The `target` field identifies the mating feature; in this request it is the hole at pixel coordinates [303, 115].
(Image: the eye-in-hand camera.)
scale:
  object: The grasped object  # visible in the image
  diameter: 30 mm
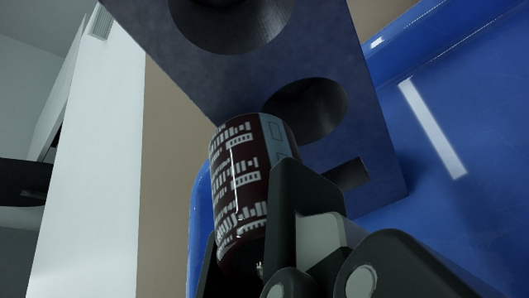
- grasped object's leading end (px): (251,144)
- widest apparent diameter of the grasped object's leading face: 85 px
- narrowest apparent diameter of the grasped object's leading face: 61 px
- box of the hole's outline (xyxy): [258, 77, 348, 146]
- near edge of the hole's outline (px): (295,80)
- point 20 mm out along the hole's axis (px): (320,154)
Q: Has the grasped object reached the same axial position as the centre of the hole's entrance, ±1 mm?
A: no
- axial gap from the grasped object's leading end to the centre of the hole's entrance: 9.7 mm
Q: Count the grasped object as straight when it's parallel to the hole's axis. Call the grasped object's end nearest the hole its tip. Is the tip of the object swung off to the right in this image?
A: Yes.
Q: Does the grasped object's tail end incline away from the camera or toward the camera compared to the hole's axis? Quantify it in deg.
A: toward, 5°
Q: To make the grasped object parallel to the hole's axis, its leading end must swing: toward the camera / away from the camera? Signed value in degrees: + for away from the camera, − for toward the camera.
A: -5
